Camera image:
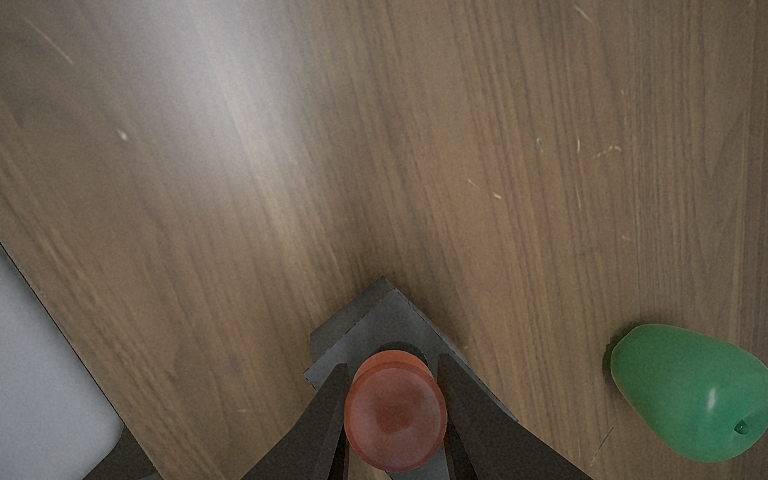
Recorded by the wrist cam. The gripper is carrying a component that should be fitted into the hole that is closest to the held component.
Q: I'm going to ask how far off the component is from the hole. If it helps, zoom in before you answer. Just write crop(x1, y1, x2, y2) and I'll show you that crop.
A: crop(300, 290, 470, 460)
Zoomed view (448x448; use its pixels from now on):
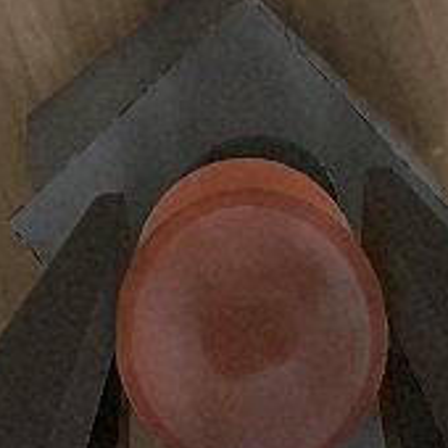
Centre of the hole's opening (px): [257, 230]
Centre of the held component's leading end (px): [246, 274]
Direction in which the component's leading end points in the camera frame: [0.01, 0.18, 0.98]
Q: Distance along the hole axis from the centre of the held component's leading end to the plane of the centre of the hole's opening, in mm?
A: Can't tell exactly when looking along the axis: roughly 32 to 49 mm. A side view would settle it.
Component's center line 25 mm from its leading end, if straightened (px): [254, 326]
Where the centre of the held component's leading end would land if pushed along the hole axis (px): [240, 231]
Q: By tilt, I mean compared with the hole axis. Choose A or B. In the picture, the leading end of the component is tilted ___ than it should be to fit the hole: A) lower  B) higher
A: B
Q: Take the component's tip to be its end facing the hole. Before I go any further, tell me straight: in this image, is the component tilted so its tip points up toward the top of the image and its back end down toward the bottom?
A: Yes
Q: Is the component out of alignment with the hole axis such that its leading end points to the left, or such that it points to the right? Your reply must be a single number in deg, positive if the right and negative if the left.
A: 0.8
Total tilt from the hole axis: 1.7°
